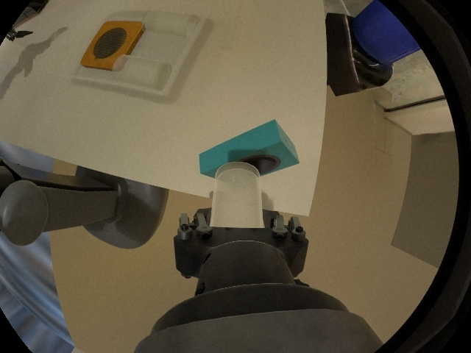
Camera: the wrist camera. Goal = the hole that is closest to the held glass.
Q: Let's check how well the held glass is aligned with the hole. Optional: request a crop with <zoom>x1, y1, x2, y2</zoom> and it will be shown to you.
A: <zoom>160, 110, 300, 250</zoom>
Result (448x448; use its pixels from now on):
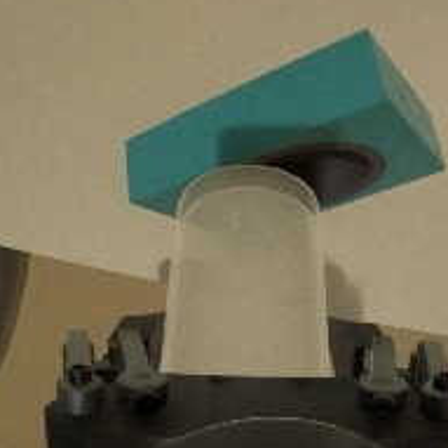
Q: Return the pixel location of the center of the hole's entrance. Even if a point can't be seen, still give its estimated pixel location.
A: (304, 181)
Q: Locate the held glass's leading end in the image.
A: (248, 208)
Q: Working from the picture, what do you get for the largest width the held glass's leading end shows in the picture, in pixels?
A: 135 px
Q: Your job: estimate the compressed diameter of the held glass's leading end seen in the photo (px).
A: 84 px
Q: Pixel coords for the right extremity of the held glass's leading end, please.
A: (316, 202)
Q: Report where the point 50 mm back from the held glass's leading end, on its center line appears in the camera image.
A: (246, 308)
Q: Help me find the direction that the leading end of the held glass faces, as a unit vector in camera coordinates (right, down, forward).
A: [0.02, -0.79, 0.61]
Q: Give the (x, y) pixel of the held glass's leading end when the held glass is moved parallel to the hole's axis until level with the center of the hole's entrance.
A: (245, 186)
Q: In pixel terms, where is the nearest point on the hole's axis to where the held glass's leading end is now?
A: (308, 202)
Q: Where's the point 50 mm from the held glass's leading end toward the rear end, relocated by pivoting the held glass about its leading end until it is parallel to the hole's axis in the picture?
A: (265, 319)
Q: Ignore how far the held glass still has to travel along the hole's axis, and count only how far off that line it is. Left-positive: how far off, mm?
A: 26.6 mm
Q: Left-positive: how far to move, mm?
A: -26.6 mm
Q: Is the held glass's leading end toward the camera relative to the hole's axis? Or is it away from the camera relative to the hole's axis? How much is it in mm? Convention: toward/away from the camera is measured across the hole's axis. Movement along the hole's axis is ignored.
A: Can't tell exactly from this view: somewhere between 9.0 mm toward and 4.0 mm away. A closer look or another angle would help.
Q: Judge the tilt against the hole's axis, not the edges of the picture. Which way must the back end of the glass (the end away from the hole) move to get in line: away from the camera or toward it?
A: Away from the camera
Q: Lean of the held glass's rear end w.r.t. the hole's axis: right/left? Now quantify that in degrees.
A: left, 7 degrees
